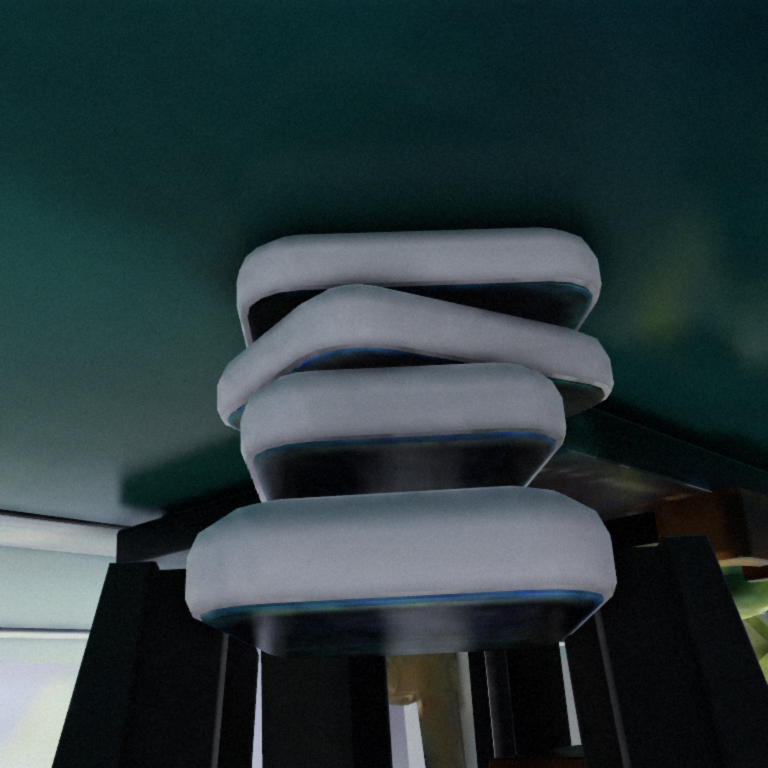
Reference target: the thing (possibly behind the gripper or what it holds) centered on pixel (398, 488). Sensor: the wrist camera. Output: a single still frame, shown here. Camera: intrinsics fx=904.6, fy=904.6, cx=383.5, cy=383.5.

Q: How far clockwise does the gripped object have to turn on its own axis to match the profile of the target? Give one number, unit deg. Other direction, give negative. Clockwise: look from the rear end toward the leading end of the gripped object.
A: 6
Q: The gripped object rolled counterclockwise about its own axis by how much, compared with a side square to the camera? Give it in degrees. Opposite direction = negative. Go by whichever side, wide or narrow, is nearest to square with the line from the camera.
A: 2
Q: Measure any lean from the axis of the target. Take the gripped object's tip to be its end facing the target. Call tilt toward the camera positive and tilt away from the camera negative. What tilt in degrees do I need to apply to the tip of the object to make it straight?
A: +2°
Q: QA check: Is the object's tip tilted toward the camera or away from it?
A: The tip is tilted 2° away from the camera.
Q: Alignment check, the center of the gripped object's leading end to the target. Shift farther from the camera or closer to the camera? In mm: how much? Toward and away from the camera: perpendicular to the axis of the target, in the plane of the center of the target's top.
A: farther, 20 mm
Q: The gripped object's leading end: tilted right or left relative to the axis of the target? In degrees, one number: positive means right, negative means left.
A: 1
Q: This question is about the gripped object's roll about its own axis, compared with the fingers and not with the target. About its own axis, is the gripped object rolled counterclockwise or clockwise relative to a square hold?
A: counterclockwise
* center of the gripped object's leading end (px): (404, 531)
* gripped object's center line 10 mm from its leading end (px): (409, 627)
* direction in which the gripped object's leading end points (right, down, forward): [-0.04, -0.93, 0.37]
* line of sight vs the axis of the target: 77 deg
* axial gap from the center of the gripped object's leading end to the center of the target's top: 9 mm
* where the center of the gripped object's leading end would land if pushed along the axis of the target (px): (398, 449)
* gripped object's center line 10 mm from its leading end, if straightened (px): (411, 627)
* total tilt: 3 deg
